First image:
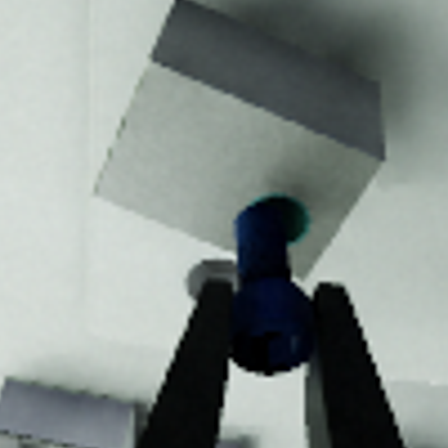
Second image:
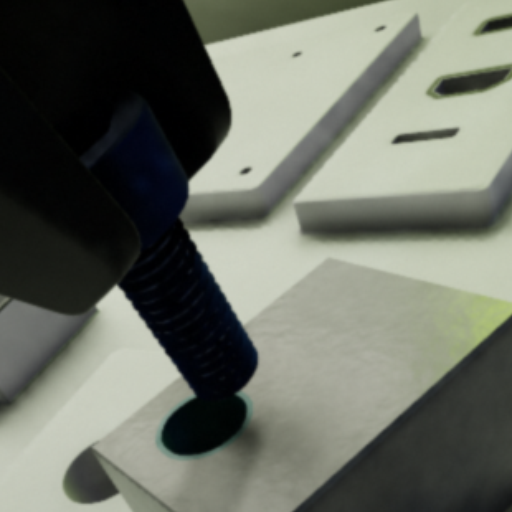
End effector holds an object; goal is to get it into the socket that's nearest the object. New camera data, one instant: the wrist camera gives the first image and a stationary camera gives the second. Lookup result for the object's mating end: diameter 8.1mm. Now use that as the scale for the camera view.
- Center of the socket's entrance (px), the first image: (276, 221)
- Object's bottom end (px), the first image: (258, 220)
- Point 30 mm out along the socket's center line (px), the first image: (263, 346)
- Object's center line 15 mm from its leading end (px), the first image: (265, 283)
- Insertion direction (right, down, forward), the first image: [0.13, -0.49, 0.86]
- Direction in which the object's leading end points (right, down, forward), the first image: [-0.02, -0.52, 0.85]
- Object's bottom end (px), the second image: (226, 373)
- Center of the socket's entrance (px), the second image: (203, 422)
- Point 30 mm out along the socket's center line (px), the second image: (77, 170)
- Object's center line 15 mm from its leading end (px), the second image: (157, 267)
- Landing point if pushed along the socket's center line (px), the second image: (241, 407)
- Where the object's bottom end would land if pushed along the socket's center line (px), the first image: (261, 203)
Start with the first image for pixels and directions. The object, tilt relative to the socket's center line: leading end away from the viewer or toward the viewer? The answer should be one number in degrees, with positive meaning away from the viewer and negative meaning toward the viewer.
-1
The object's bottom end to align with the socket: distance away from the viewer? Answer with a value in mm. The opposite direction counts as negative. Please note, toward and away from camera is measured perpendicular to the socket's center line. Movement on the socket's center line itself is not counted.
3.5
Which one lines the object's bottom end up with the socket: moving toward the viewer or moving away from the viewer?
Away
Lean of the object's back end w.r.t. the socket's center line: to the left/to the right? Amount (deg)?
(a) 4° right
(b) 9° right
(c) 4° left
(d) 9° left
b
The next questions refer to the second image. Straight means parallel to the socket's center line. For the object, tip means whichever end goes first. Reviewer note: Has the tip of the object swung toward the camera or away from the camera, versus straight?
The tip has swung 5° away from the camera.
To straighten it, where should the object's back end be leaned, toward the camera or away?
It should be leaned away from the camera.
